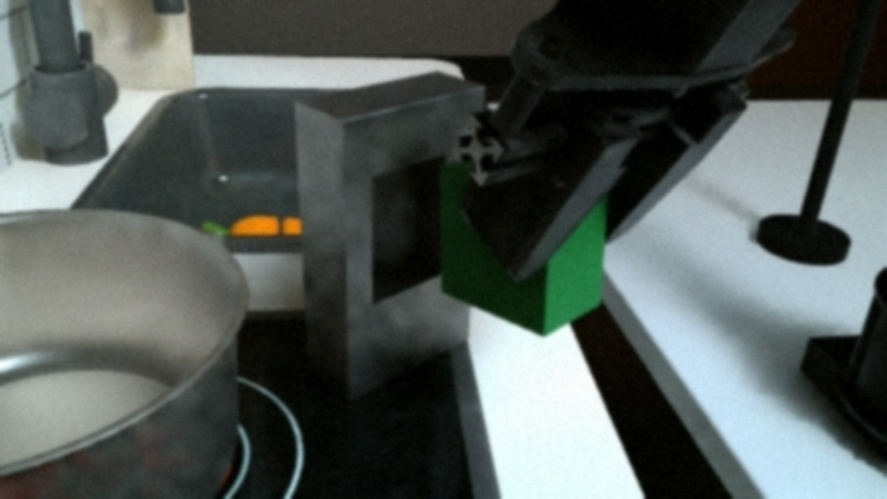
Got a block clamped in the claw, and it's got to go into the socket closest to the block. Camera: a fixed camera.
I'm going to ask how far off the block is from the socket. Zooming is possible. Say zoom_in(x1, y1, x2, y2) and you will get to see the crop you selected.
zoom_in(260, 0, 690, 430)
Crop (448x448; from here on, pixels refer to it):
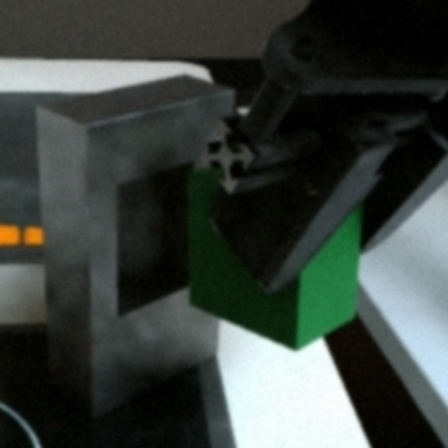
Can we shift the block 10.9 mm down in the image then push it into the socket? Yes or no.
No. Swing the block's tail end 5° down in the image and 2° farther from the camera, pivoting on its leading end. Then make that move, and slide it straight in.
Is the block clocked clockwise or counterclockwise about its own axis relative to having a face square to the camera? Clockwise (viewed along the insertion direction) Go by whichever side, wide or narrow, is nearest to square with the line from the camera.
Counterclockwise
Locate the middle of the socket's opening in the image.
(155, 239)
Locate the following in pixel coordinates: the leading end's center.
(220, 228)
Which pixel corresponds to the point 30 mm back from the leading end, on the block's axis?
(306, 257)
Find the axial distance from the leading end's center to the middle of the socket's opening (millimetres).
19.6 mm
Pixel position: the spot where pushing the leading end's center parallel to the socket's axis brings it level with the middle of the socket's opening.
(172, 206)
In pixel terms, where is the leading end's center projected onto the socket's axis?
(202, 263)
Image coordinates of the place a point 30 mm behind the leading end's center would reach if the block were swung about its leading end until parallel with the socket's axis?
(304, 267)
